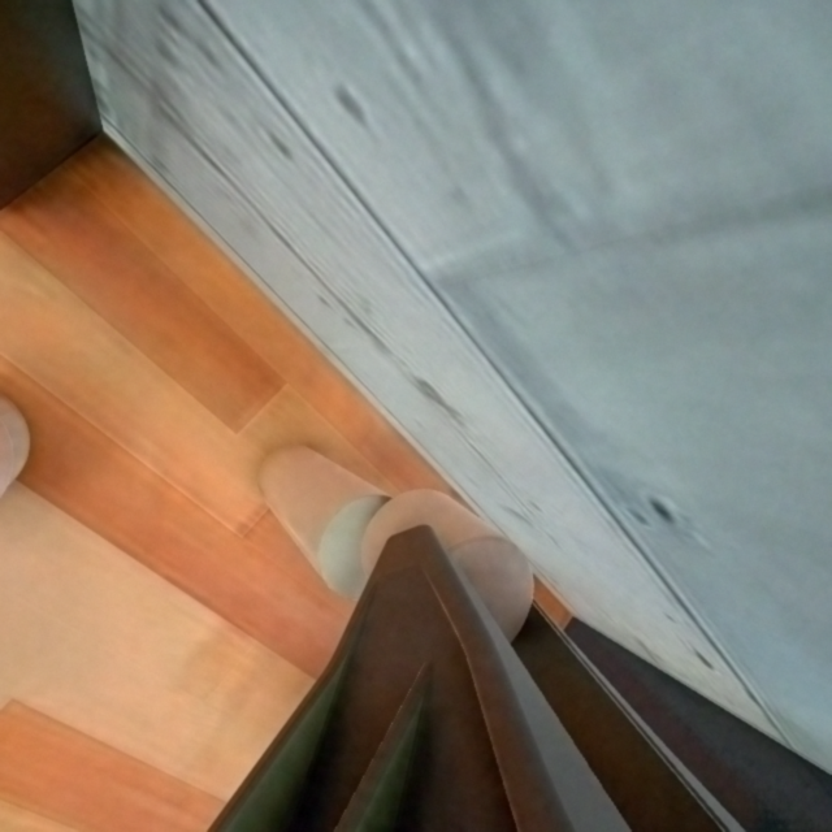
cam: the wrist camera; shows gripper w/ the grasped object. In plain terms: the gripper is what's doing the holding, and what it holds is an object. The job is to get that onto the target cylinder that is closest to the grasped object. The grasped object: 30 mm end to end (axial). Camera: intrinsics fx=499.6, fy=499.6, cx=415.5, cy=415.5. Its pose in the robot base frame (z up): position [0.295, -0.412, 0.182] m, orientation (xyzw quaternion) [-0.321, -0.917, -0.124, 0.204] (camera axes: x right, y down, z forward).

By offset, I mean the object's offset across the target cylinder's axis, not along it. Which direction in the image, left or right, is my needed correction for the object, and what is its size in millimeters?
Left, 6.1 mm
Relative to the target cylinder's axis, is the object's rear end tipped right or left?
Left
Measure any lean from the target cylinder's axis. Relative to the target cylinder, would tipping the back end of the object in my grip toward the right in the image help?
Yes
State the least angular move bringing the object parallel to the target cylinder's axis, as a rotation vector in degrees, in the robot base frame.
[1, -6, 0]
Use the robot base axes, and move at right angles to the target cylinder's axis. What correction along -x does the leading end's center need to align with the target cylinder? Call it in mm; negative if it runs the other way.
-7.9
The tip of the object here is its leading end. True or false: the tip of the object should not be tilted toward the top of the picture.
True
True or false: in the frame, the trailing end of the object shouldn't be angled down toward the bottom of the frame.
True
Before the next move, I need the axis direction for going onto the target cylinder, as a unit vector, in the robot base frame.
[0.00, 0.00, -1.00]
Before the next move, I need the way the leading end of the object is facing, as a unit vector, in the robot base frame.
[-0.10, -0.02, -0.99]
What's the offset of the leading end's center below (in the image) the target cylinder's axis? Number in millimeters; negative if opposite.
-5.1
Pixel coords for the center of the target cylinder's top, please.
(371,548)
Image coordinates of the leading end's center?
(416,544)
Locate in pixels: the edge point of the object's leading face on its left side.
(360,552)
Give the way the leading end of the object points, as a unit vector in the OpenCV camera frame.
[-0.39, -0.18, 0.90]
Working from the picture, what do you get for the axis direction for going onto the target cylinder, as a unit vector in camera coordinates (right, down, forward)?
[-0.45, -0.10, 0.89]
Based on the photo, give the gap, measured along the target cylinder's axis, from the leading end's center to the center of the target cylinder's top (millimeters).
15.1
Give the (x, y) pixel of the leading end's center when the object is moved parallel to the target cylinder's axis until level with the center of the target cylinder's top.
(391,526)
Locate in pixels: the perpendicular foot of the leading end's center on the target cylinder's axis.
(394,568)
